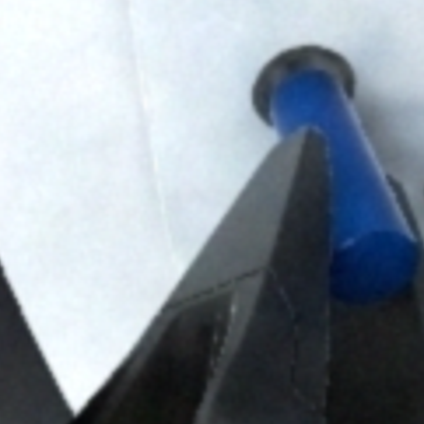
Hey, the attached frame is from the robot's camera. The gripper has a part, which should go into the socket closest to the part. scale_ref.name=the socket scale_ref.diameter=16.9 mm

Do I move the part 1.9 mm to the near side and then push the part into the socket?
Yes. It's already straight, so go ahead.
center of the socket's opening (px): (304,92)
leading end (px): (306,101)
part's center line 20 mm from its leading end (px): (327,157)
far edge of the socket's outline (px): (315,123)
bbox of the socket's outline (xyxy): [263, 56, 343, 126]
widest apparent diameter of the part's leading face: 76 px
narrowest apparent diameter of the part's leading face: 63 px
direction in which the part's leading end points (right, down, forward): [-0.20, -0.57, 0.79]
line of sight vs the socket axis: 33.3°
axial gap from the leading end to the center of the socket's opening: 0.7 mm
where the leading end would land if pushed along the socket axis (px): (305,99)
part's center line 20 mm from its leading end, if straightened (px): (327,158)
